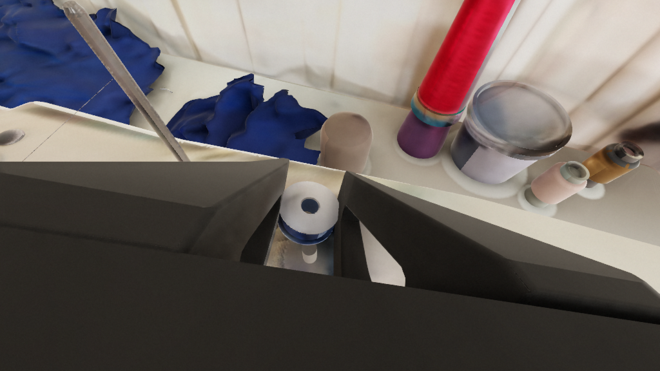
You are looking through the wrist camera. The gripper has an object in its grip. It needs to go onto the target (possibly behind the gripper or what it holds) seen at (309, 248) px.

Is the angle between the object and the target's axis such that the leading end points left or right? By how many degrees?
left, 11°
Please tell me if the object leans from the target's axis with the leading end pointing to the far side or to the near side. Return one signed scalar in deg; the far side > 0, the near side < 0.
-7
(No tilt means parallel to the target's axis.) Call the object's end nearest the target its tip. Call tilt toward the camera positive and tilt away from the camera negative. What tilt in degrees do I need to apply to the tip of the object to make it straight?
-7°
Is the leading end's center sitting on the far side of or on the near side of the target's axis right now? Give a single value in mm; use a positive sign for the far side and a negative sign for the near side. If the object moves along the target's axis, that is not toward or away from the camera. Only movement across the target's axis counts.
9.4
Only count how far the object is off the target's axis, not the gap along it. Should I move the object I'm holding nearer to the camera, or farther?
I should move it nearer.
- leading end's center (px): (306, 218)
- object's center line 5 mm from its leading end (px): (308, 211)
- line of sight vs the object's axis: 31°
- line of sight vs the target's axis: 16°
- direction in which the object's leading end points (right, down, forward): [-0.22, 0.59, 0.78]
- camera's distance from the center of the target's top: 10.6 cm
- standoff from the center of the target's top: 5.7 mm
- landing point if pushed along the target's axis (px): (306, 224)
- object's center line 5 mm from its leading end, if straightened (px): (305, 212)
